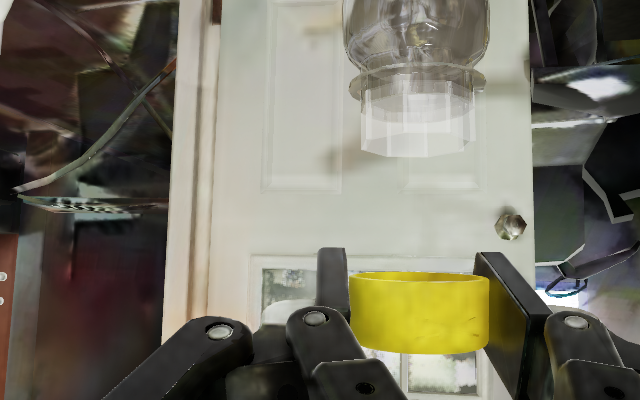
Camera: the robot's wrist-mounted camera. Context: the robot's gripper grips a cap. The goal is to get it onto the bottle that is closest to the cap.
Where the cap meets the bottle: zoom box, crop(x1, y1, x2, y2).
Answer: crop(300, 80, 620, 400)
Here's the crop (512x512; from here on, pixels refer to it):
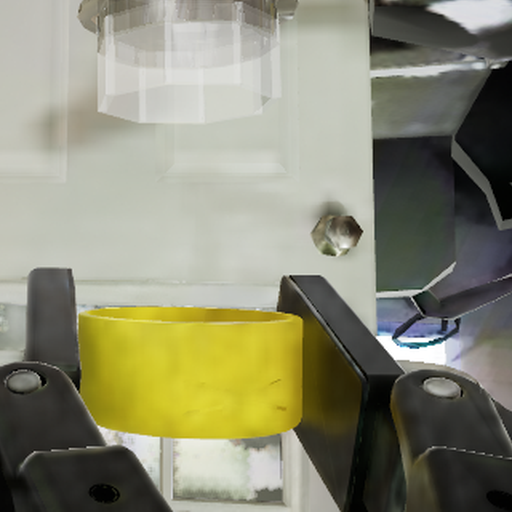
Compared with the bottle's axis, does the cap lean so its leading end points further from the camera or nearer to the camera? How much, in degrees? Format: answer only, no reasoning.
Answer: nearer, 6 degrees
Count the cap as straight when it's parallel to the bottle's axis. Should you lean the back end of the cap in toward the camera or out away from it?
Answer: toward
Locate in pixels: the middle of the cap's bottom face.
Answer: (188, 314)
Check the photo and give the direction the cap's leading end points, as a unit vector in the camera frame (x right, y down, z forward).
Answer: [0.01, -1.00, 0.05]
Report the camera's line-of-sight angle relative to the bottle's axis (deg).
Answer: 76 degrees
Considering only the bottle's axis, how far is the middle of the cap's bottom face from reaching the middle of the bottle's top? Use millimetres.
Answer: 32.8 mm
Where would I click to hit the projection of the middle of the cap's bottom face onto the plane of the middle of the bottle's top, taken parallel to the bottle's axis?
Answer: (187, 108)
